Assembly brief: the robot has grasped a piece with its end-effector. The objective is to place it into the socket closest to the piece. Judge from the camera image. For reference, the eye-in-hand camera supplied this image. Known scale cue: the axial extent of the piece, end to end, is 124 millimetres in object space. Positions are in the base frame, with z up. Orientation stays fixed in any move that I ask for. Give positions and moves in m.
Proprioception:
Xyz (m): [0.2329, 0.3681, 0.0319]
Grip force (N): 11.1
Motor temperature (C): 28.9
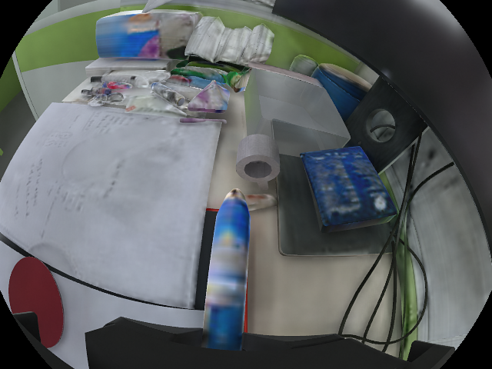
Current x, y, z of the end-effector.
[0.2329, 0.3681, 0.0319]
